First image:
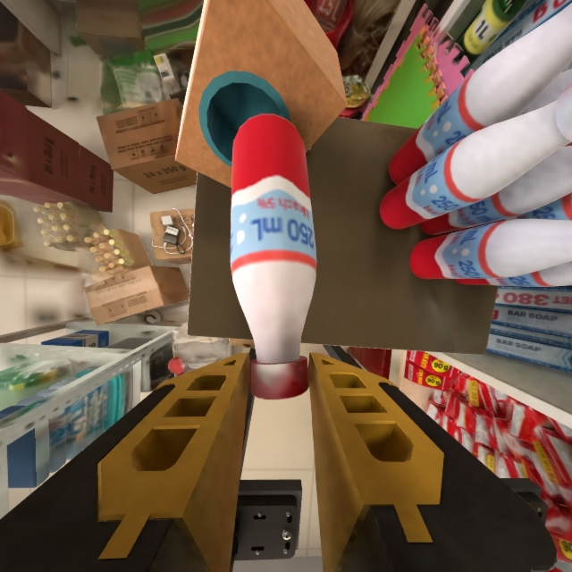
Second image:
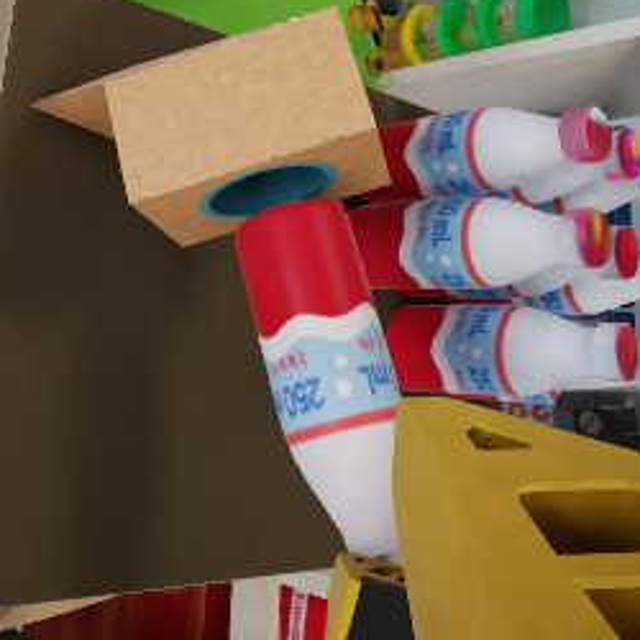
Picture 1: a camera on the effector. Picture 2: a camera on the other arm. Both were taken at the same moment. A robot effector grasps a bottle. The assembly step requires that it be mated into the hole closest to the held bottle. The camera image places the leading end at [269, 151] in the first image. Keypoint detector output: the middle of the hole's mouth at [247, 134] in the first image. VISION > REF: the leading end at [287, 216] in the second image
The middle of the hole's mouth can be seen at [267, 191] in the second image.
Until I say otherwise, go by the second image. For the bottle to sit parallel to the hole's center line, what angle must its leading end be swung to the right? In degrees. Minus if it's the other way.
0
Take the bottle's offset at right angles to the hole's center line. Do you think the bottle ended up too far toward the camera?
No
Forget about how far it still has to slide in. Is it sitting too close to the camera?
No
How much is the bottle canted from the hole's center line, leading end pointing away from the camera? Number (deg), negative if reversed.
-1
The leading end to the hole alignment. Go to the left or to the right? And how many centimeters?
0.5 cm left
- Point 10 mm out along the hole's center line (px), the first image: [247, 146]
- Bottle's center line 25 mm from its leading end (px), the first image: [270, 183]
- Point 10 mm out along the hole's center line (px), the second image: [274, 215]
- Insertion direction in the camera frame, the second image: [-0.22, -0.89, 0.40]
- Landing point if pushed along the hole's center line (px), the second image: [282, 198]
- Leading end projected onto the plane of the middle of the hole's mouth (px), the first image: [269, 143]
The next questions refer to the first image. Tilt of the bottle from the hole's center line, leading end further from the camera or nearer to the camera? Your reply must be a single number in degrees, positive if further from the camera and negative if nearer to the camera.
-1
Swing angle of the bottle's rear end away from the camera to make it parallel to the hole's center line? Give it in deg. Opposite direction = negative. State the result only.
-1
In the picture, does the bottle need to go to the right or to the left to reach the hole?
It needs to go to the left.
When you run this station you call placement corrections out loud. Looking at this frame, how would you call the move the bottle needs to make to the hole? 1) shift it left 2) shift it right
1
